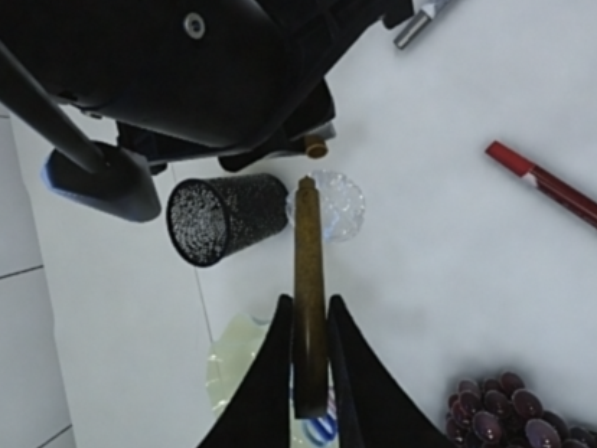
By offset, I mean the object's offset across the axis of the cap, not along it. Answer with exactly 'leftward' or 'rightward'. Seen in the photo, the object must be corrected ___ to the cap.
rightward
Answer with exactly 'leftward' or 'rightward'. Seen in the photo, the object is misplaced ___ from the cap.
leftward
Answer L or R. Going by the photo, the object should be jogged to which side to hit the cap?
R
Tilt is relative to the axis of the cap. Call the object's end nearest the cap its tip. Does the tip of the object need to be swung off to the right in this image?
No.
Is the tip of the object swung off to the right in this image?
Yes.
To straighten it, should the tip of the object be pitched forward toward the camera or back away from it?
The tip should be pitched forward toward the camera.
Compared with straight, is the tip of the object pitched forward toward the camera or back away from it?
The tip is pitched back away from the camera.
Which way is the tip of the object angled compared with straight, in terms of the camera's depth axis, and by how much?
Away from the camera, 4°
